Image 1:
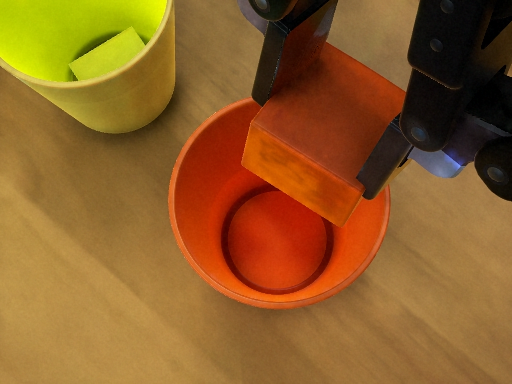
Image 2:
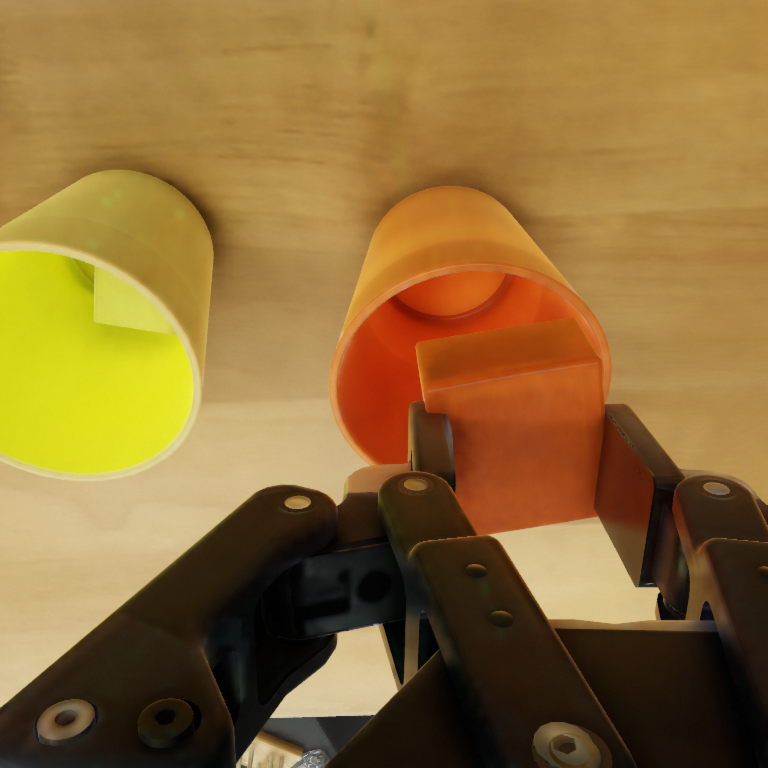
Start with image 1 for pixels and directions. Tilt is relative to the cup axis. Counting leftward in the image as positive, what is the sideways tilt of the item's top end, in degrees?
-7°

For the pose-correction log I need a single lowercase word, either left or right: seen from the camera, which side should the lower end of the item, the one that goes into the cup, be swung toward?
right

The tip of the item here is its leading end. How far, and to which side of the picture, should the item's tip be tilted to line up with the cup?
7° to the right

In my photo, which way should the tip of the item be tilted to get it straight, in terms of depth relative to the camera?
Away from the camera

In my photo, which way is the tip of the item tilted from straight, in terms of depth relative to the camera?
Toward the camera

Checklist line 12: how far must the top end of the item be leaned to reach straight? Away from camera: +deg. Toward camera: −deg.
-11°

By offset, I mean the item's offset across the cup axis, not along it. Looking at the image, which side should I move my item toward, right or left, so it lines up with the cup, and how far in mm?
Left, 11.7 mm

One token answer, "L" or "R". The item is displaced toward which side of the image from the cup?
R

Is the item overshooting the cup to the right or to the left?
right

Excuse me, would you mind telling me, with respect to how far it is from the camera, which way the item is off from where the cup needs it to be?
Too far from the camera

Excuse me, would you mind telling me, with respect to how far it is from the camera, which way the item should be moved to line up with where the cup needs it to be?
Nearer the camera

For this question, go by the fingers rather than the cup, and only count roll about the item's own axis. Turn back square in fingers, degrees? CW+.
+10°

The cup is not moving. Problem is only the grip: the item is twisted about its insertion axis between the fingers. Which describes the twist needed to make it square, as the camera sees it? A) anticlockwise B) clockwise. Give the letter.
B
